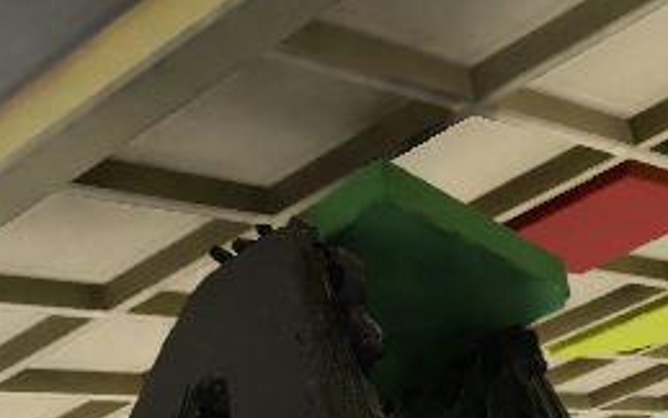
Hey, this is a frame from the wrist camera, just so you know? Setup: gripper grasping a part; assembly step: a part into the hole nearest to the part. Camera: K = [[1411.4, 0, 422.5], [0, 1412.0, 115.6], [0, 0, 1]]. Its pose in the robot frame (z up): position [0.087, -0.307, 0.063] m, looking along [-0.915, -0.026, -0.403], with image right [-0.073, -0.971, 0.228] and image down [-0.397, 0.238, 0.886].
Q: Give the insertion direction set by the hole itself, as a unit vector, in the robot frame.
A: [0.00, 0.00, -1.00]
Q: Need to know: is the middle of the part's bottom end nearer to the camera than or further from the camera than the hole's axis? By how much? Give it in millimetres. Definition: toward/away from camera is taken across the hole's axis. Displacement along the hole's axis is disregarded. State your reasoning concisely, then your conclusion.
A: Leading end at [382, 274], hole at [266, 145]
Gap along the axis ≈ 14.0 mm
Pushed straight in, it lands at [353, 146]
Its miss has a component of 19.6 px further from the camera
Scale that way ≈ 3.99 px/mm
Offset = 19.6 / 3.99 = 4.9 mm
Answer: Further, 4.9 mm
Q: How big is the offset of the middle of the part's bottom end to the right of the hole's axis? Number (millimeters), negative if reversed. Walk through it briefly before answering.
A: Leading end at [382, 274], hole at [266, 145]
Gap along the axis ≈ 14.0 mm
Pushed straight in, it lands at [353, 146]
Its miss has a component of 84.1 px to the right
Scale that way ≈ 9.98 px/mm
Offset = 84.1 / 9.98 = 8.4 mm
Answer: 8.4
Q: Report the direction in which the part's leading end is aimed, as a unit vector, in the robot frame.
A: [-0.31, -0.09, -0.95]
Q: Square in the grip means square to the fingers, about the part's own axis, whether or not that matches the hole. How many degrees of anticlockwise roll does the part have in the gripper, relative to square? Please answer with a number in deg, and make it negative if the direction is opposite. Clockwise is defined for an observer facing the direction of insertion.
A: -1
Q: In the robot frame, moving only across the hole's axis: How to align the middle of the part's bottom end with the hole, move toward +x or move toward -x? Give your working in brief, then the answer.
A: Move to the right ≈ -8.4 mm, along [-0.06, -1.00, 0.00]
Move further from the camera ≈ -4.9 mm, along [-1.00, 0.06, 0.00]
x: -8.4 × -0.06 + -4.9 × -1.0 = 5.4 mm
Answer: +x
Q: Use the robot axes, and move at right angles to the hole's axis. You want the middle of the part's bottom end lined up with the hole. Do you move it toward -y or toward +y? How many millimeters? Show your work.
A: Move to the right ≈ -8.4 mm, along [-0.06, -1.00, 0.00]
Move further from the camera ≈ -4.9 mm, along [-1.00, 0.06, 0.00]
y: -8.4 × -1.0 + -4.9 × 0.06 = 8.1 mm
Answer: +y, 8.1 mm
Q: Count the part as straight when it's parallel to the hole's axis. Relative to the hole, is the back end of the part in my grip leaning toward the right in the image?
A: No
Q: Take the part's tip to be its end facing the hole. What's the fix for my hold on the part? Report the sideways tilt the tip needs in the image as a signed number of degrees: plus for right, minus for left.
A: -6°
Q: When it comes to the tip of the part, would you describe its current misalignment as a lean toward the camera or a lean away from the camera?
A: Away
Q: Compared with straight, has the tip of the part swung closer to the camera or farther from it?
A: farther
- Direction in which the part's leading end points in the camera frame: [-0.11, -0.74, 0.67]
